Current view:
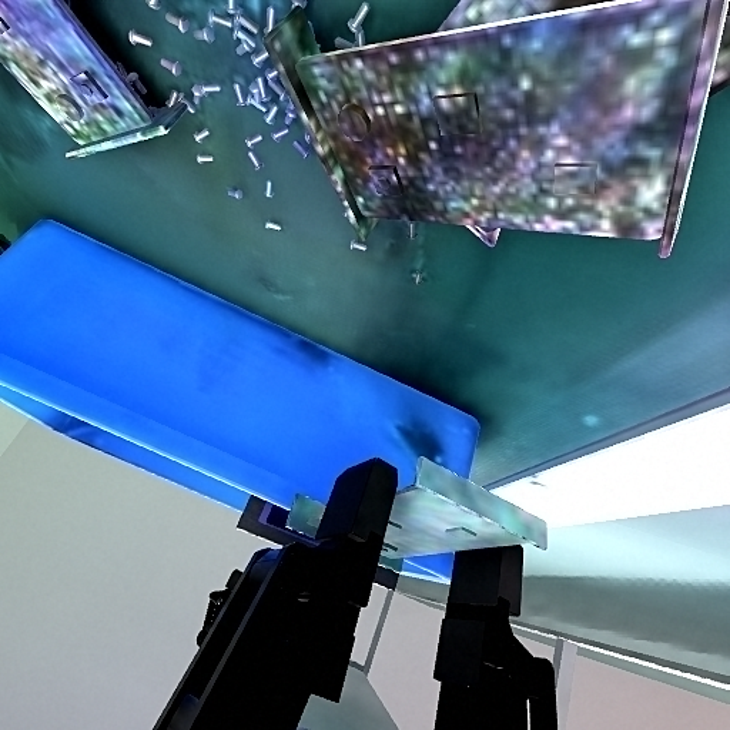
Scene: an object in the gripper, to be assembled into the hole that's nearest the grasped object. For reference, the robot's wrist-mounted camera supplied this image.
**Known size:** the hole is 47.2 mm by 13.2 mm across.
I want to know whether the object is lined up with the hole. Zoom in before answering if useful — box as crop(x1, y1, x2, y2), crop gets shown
crop(200, 300, 590, 690)
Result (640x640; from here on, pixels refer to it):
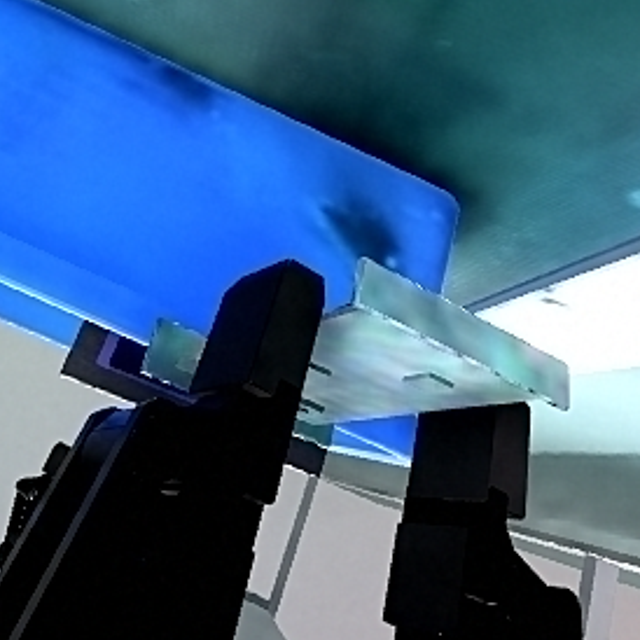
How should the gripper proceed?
Tilt the object's rear end 18° left and 5° down in the image, pivoting on its leading end. Twist it 2° clockwise, as seen from its rear end. Shift the object 1 mm left and 3 mm up in the image. Then slide it straight in.
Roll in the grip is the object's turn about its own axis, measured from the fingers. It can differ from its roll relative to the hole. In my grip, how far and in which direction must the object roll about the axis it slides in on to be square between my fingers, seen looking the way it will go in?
3° clockwise
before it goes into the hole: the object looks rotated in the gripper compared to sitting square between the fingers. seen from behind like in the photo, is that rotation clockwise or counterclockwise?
counterclockwise
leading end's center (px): (244, 384)
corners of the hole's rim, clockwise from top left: (129, 315), (292, 382), (275, 433), (107, 364)
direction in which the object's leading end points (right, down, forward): [-0.53, 0.39, 0.75]
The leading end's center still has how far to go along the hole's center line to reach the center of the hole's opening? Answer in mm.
Can't tell exactly from nearly end-on: probably 31 to 53 mm. A look from the side would help.
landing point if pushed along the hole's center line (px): (207, 387)
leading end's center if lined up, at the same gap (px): (237, 367)
